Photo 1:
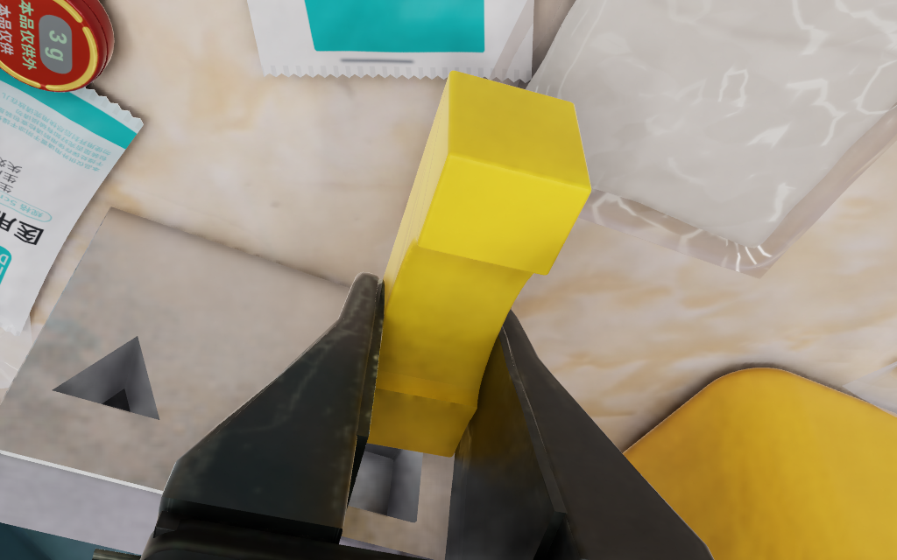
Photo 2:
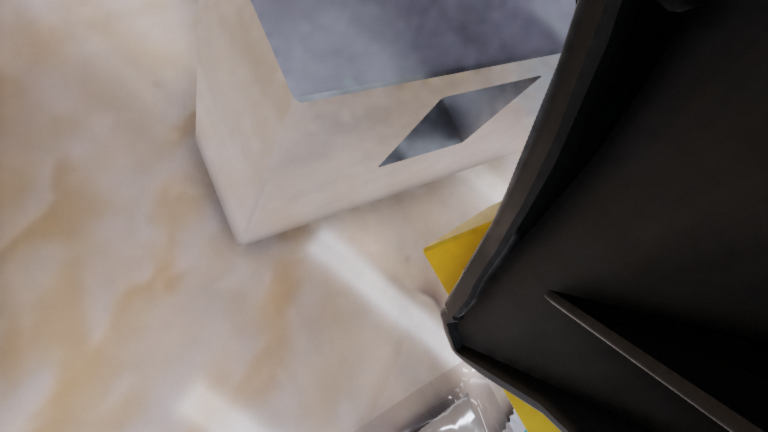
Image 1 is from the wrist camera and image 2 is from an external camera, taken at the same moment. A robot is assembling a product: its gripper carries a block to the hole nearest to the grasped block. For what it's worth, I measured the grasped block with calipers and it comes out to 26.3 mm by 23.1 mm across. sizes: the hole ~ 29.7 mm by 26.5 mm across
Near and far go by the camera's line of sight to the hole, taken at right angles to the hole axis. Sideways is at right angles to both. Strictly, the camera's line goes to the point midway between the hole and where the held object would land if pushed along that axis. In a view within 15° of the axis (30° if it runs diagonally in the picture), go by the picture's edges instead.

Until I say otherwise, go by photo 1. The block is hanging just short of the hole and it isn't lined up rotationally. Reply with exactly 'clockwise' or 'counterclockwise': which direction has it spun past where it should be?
counterclockwise

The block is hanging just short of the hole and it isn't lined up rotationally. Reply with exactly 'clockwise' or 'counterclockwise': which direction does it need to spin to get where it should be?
clockwise

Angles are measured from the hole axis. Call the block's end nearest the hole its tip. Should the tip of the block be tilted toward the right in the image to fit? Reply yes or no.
no

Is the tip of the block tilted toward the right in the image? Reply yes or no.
yes

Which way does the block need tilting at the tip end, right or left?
Left

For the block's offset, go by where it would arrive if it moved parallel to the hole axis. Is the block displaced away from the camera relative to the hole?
Yes

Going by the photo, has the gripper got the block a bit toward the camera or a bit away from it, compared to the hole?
A bit away from the camera, 2.4 mm.
